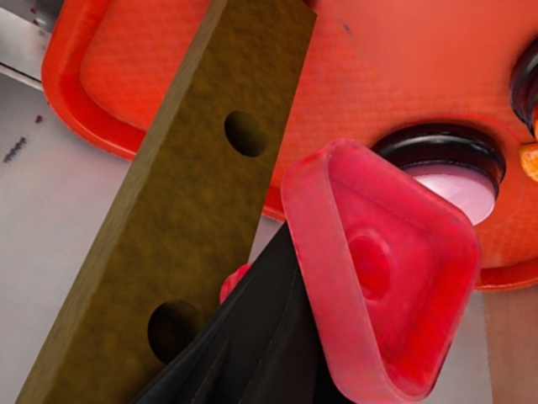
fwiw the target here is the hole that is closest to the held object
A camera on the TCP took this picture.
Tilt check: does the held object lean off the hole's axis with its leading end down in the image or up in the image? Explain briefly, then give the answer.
Leading end at [241, 301]
50 mm back along its center line: [387, 262]
If it were straight, that would be at [383, 246]
The difference has a component of 16.3 px down in the image
At about 5.12 px/mm, that's 16.3 / 5.12 = 3.2 mm
Its back end leans asin(3.2 / 50) = 4° that way, so its leading end points up in the image
Answer: Up

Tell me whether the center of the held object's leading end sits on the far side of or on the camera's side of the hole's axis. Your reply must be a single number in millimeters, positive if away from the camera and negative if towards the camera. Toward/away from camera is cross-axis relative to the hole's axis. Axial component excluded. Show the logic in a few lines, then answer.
Leading end at [241, 301], hole at [178, 332]
Gap along the axis ≈ 18.0 mm
Pushed straight in, it lands at [206, 315]
Its miss has a component of 32.7 px away from the camera
Scale that way ≈ 3.08 px/mm
Offset = 32.7 / 3.08 = 10.6 mm
Answer: 10.6

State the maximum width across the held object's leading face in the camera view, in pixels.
59 px

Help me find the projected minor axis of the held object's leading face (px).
47 px

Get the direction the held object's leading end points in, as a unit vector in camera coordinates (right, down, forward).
[-0.61, 0.29, 0.73]

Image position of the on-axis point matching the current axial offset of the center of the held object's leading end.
[212, 320]
